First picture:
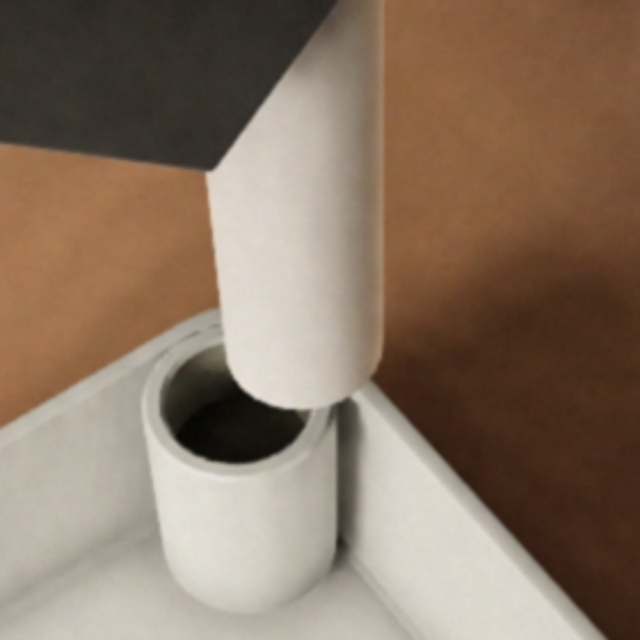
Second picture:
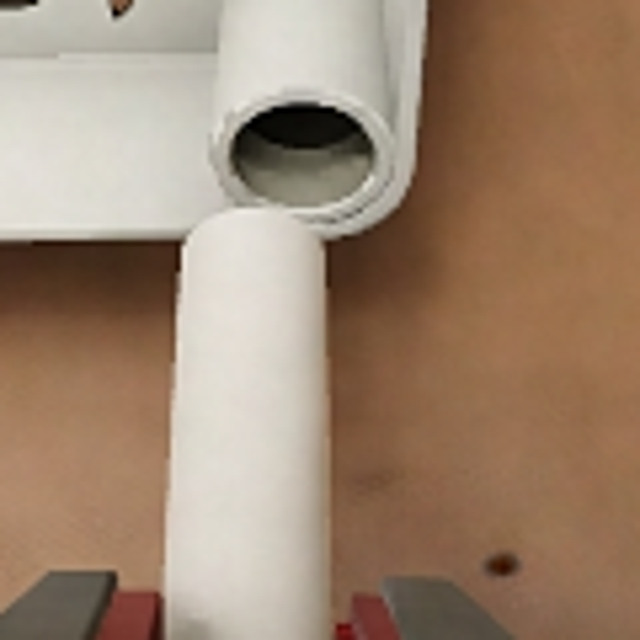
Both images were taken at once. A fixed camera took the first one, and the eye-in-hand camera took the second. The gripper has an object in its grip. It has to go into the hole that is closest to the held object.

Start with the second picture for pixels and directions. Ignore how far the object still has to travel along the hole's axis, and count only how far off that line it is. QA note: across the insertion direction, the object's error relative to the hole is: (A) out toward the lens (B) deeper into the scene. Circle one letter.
B
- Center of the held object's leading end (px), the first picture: (303, 348)
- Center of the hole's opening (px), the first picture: (237, 398)
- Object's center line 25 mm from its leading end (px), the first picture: (292, 143)
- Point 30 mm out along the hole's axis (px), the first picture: (219, 173)
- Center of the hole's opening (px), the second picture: (302, 159)
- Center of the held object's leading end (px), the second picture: (253, 257)
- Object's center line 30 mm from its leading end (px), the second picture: (248, 528)
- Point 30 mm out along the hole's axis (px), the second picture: (297, 408)
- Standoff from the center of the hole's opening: 9 mm
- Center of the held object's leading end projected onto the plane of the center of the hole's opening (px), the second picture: (256, 192)
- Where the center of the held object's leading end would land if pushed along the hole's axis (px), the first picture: (305, 407)
